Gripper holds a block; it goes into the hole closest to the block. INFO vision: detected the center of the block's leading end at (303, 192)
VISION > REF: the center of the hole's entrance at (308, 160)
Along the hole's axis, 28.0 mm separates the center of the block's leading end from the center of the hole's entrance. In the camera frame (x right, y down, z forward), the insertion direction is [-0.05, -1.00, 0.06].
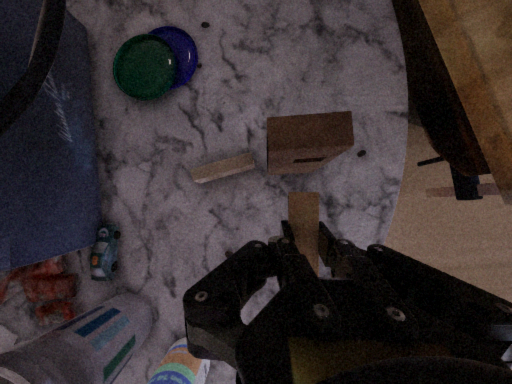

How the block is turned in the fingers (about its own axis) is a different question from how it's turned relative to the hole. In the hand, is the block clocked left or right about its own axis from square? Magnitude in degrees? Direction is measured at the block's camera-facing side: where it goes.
Left, 10°
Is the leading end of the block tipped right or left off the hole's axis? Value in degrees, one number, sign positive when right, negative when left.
4
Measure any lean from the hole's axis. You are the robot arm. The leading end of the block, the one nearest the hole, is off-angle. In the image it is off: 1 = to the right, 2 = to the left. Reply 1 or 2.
1
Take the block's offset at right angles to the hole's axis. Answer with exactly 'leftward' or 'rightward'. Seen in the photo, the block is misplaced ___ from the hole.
leftward
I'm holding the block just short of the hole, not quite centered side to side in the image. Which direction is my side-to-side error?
Leftward.
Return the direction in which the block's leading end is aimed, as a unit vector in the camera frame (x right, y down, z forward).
[0.02, -1.00, 0.04]
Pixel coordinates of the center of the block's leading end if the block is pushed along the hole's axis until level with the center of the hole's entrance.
(300, 161)
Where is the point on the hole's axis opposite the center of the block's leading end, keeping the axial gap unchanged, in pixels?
(311, 191)
